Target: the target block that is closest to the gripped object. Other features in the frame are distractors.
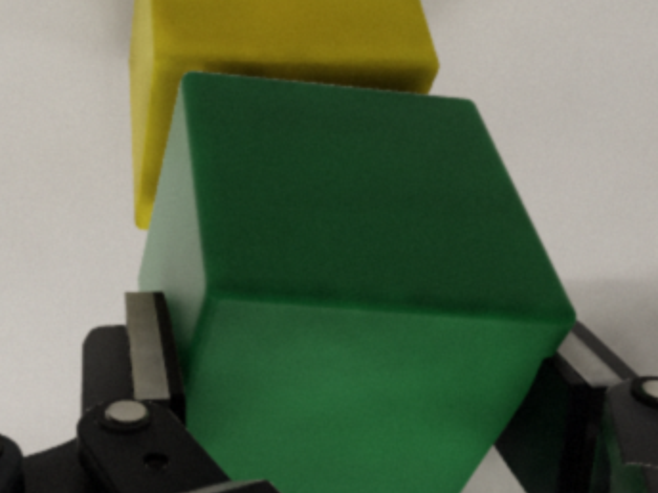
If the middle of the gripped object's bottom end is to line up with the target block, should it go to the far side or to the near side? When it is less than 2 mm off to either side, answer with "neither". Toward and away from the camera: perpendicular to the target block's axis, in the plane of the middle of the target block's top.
neither
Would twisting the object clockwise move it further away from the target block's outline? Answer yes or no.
Yes
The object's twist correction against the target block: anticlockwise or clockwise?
The twist correction is anticlockwise.
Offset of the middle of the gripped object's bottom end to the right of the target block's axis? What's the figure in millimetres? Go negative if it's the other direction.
+2.4
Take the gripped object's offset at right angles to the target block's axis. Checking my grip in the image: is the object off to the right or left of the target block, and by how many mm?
Right, 2.4 mm
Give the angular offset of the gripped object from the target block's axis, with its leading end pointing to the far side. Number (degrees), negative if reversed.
+10
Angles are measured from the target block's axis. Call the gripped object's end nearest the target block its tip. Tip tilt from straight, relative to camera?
10° away from the camera.
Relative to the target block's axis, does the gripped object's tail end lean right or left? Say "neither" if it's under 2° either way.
Right
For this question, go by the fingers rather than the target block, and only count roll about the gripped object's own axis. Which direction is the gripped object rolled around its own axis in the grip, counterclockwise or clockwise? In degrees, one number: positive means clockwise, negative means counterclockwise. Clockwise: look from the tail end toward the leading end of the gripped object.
+9
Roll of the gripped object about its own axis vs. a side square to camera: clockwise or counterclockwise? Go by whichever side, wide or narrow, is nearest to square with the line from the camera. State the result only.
Clockwise
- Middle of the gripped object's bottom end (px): (293, 193)
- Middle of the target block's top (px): (274, 158)
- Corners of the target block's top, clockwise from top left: (154, 58), (444, 66), (369, 237), (134, 233)
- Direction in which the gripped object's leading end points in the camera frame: [-0.02, -0.68, 0.73]
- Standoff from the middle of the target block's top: 9.4 mm
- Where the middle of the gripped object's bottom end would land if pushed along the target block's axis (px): (286, 154)
